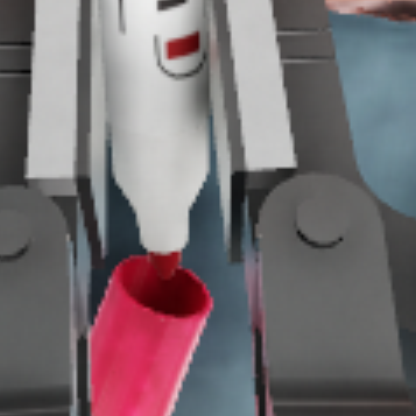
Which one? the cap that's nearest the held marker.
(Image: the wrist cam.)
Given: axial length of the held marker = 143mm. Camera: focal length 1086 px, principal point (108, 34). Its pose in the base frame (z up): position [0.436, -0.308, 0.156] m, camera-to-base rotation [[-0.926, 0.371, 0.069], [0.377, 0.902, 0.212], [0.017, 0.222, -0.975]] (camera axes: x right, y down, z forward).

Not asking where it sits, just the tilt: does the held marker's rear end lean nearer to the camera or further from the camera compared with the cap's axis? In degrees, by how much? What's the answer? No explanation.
6° nearer
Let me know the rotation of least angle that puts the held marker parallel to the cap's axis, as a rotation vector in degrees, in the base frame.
[-1, -3, -20]
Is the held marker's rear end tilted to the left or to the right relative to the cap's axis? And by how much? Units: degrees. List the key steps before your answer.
Leading end at (165, 276)
30 mm back along its center line: (156, 85)
If it were straight, that would be at (236, 93)
The difference has a component of 77.0 px to the left
At about 7.61 px/mm, that's 77.0 / 7.61 = 10.1 mm
Its rear end leans asin(10.1 / 30) = 20° that way, so its leading end points to the right
So: 20° left
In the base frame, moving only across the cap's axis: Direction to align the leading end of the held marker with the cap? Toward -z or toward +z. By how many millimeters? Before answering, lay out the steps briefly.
Move to the right ≈ 0.2 mm, along [-0.73, 0.64, 0.22]
Move further from the camera ≈ -0.2 mm, along [-0.27, 0.02, -0.96]
z: 0.2 × 0.22 + -0.2 × -0.96 = 0.2 mm
So: 0.2 mm +z
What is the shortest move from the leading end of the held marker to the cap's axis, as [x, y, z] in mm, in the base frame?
[-0.1, 0.1, 0.2]
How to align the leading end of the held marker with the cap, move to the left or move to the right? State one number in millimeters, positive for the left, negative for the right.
-0.2
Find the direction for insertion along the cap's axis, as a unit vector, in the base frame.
[0.62, 0.76, -0.16]
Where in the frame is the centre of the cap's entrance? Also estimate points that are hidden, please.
(163, 286)
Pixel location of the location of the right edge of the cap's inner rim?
(206, 304)
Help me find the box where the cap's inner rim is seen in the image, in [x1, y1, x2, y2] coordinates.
[119, 258, 206, 317]
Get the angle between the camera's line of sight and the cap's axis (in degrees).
58
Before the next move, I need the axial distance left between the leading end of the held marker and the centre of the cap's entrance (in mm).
1.7
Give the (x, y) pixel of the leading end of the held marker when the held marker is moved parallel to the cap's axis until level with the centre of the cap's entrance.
(162, 285)
